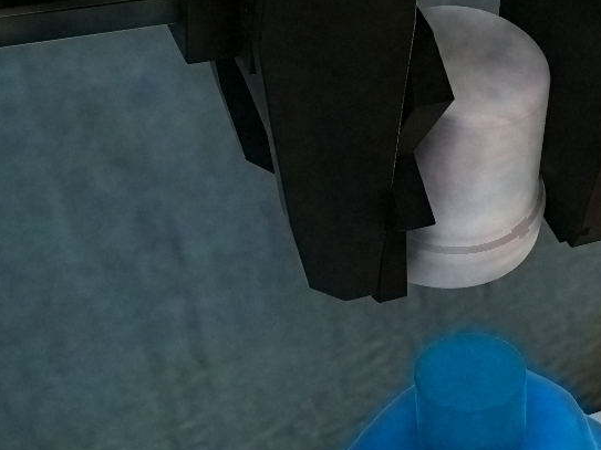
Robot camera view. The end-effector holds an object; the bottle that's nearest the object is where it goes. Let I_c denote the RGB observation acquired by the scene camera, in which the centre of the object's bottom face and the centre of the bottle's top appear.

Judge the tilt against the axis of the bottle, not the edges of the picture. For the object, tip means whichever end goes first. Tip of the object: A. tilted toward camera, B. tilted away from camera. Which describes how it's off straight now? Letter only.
B
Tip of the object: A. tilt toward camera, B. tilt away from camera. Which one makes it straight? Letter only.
A
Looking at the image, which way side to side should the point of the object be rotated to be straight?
Right
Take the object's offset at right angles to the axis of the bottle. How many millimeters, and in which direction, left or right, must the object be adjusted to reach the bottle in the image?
3.2 mm, right
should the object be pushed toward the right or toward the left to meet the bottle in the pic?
toward the right
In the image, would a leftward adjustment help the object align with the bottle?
No
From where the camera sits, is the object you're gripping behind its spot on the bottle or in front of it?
In front
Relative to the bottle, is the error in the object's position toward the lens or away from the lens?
Toward the lens
